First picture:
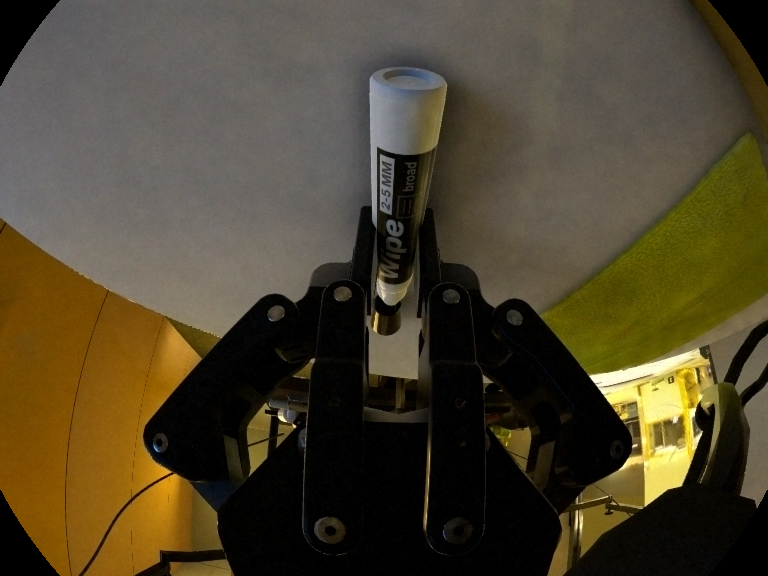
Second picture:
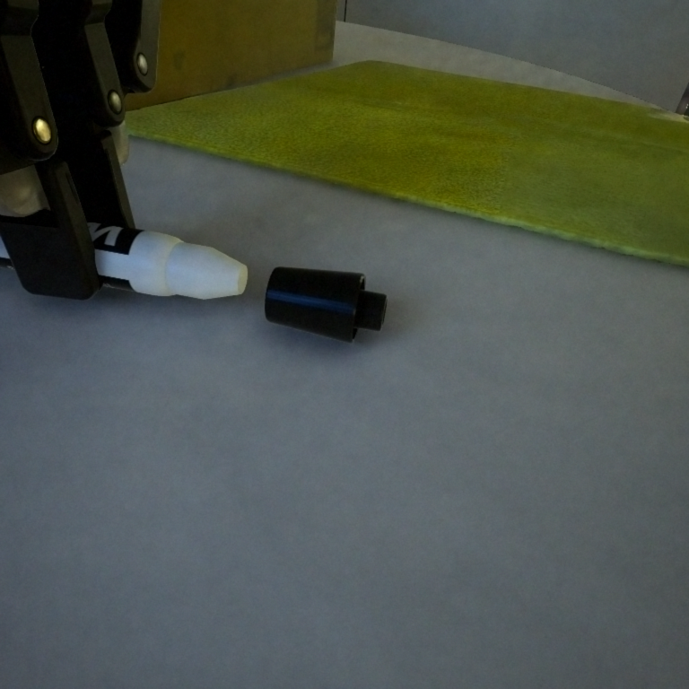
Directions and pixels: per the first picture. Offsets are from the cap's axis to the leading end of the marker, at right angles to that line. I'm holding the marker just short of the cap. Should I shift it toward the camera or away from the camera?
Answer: I should shift it away from the camera.
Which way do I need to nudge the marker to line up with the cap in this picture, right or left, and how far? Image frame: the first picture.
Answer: Left, 2 mm
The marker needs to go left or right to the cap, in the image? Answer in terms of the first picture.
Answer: Left
